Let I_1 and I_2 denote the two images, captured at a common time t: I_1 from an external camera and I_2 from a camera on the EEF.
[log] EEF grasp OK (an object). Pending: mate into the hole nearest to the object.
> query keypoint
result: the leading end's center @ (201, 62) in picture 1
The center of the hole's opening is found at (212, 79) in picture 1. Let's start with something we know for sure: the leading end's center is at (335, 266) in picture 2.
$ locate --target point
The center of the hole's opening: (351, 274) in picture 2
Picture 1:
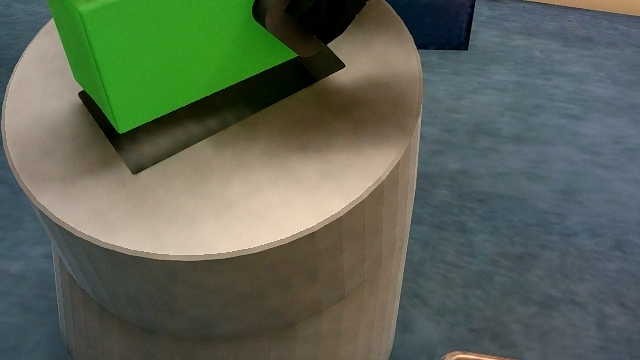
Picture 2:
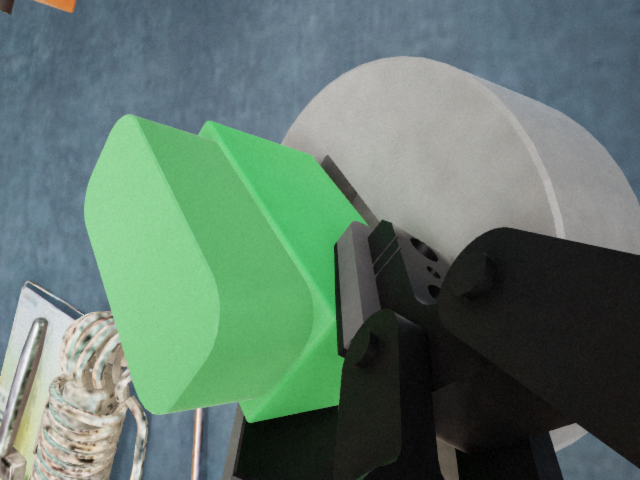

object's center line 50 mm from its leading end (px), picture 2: (165, 246)
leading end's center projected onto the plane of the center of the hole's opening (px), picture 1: (204, 78)
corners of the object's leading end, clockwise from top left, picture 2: (312, 154), (446, 317), (362, 401), (259, 232)
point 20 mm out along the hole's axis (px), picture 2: (292, 275)
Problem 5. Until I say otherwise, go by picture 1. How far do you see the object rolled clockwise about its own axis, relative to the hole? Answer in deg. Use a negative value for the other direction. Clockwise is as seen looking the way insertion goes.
0
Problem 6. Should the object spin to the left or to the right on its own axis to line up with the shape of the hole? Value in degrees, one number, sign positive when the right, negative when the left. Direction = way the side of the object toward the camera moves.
0
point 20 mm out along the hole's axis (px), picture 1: (201, 26)
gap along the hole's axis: 6 mm
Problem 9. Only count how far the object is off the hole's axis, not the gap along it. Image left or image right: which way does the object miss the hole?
Image left
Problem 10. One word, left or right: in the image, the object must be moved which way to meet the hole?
right
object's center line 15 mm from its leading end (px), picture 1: (190, 15)
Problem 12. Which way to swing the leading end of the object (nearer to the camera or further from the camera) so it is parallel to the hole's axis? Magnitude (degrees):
further, 11°
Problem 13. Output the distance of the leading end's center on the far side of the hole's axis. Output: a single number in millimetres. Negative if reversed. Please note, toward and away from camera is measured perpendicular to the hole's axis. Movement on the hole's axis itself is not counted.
1
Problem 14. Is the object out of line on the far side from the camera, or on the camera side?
On the far side from the camera, 1 mm.
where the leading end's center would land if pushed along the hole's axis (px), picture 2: (352, 266)
